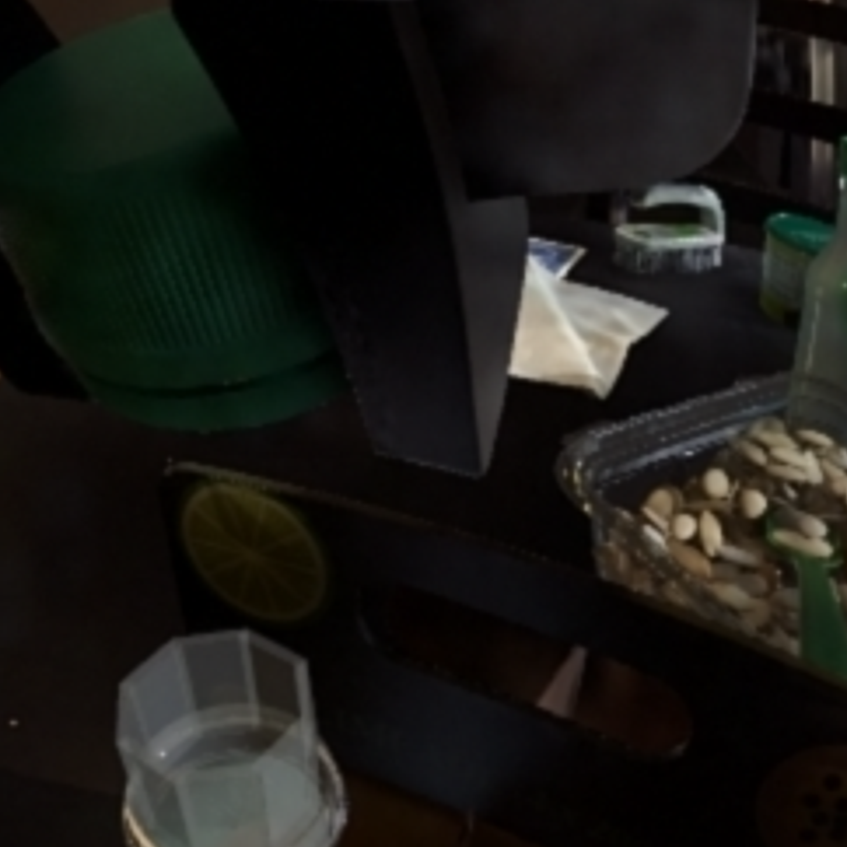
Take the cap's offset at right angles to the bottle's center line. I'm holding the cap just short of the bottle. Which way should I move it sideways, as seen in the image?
Left.
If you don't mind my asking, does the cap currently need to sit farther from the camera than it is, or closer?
closer
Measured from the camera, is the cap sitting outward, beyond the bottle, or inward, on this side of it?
Outward
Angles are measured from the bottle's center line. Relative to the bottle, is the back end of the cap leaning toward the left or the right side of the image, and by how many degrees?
Toward the left side, 6 degrees
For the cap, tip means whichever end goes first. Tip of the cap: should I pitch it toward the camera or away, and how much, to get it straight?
Toward, 16°
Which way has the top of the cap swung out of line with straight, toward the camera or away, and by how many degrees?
Toward the camera, 16°
